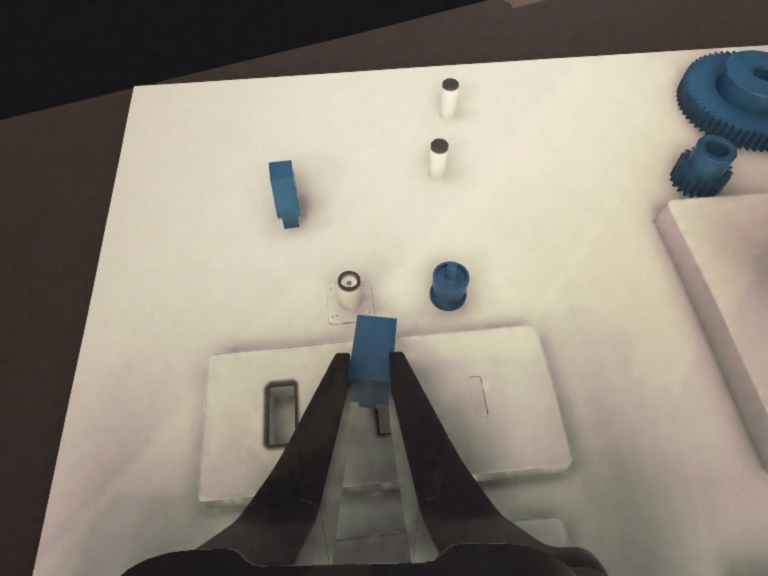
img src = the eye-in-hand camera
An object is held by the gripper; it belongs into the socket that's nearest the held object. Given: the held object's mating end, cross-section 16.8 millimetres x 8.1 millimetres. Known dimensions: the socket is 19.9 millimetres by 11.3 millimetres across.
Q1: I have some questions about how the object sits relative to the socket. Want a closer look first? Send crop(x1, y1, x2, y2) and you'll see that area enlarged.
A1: crop(310, 320, 450, 460)
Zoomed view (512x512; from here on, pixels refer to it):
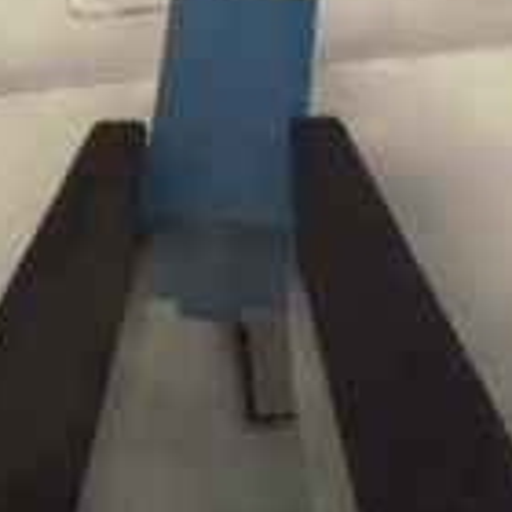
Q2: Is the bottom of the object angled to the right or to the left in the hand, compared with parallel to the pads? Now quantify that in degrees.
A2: 0°
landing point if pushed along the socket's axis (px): [233, 253]
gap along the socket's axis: 4.3 mm
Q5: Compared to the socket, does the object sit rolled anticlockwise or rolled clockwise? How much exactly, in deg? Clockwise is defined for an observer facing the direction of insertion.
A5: clockwise, 12°
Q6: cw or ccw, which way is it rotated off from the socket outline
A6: cw
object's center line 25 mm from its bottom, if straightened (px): [227, 113]
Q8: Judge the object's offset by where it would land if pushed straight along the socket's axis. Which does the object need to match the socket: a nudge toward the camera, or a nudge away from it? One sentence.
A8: It needs a nudge toward the camera.
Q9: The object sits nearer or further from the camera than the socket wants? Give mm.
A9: Further, 4.7 mm.
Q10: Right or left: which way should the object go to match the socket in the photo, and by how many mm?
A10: Right, 6.7 mm
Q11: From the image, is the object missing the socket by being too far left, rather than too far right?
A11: Yes
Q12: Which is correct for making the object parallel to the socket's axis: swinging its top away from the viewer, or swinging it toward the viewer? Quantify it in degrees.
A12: toward, 1°
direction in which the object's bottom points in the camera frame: [-0.01, 0.55, 0.83]
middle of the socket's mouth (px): [307, 302]
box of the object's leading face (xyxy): [178, 147, 282, 323]
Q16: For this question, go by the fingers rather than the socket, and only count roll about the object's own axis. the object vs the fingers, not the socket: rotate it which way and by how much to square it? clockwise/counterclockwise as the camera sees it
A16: counterclockwise, 7°
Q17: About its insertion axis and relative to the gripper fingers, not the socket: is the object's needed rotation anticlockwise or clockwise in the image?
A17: anticlockwise
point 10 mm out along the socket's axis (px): [308, 260]
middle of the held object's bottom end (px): [232, 234]
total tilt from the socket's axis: 1°
